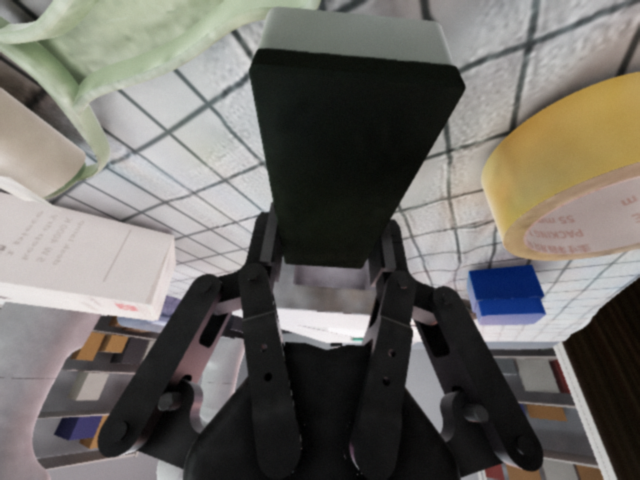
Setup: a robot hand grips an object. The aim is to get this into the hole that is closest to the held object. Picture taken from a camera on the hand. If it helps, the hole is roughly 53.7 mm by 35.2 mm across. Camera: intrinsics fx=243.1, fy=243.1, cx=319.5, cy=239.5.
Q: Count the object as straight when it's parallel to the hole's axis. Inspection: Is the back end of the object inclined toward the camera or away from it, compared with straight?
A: The back end is inclined 2° toward the camera.

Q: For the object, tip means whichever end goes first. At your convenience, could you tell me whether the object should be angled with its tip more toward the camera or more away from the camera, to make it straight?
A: Toward

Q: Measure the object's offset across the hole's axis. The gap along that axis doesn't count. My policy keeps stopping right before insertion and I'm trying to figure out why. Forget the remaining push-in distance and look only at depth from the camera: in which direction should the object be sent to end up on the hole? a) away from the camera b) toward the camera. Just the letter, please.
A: b

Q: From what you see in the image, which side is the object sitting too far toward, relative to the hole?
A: The left

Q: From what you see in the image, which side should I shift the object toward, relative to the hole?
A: The right

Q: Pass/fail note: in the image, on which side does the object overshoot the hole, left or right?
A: Left
